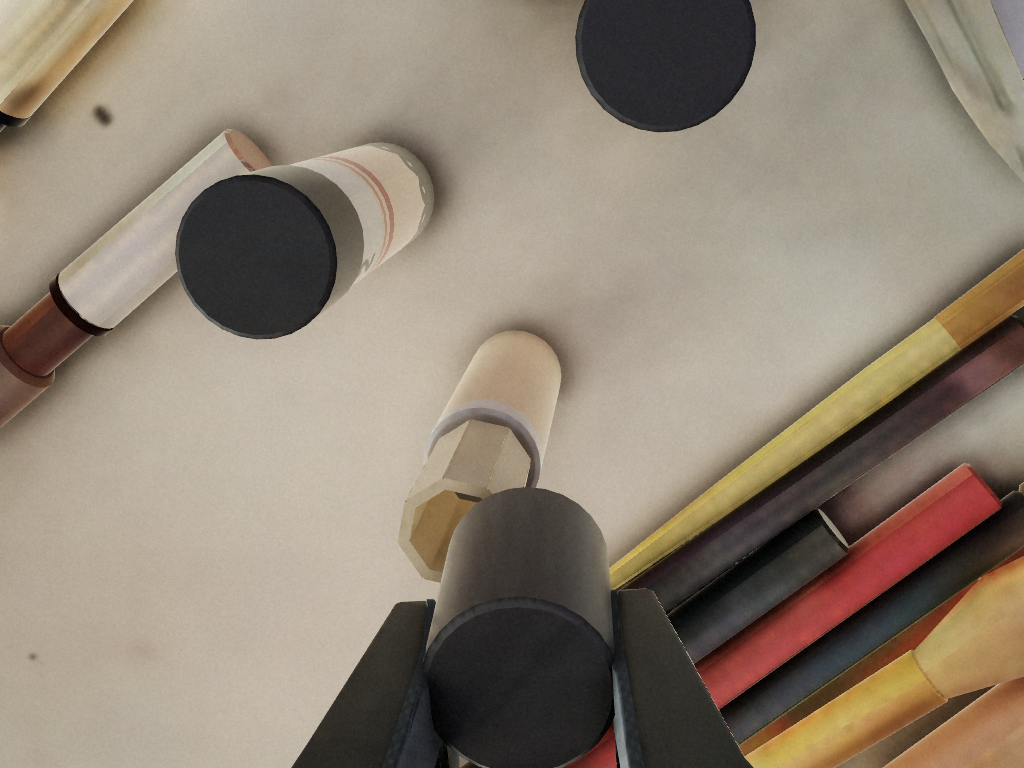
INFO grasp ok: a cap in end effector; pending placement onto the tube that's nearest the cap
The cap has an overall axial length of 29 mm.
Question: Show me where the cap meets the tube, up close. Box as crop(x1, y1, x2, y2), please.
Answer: crop(400, 320, 810, 730)
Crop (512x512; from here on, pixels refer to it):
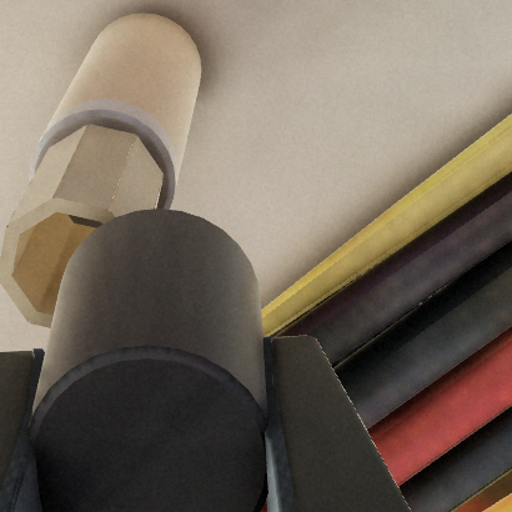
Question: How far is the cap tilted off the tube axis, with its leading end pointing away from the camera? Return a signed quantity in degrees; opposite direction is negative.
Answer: 0
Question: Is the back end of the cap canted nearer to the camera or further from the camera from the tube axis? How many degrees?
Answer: 0 degrees
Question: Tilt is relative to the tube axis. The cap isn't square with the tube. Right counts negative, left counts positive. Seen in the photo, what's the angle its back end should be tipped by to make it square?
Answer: 4°
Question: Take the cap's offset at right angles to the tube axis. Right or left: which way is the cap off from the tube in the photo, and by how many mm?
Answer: Right, 9 mm
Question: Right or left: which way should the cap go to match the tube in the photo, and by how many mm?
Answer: Left, 9 mm
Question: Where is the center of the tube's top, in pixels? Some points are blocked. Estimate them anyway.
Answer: (67, 267)
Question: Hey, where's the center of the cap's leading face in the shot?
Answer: (159, 299)
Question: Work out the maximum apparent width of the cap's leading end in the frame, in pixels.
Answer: 200 px
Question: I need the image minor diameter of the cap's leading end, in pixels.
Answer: 182 px
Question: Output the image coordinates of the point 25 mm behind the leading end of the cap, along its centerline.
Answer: (151, 436)
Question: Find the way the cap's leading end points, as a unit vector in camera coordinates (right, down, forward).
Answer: [0.04, -0.28, 0.96]
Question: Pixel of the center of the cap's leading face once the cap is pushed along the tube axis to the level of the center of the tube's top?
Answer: (164, 279)
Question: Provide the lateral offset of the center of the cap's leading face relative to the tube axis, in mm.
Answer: 9 mm
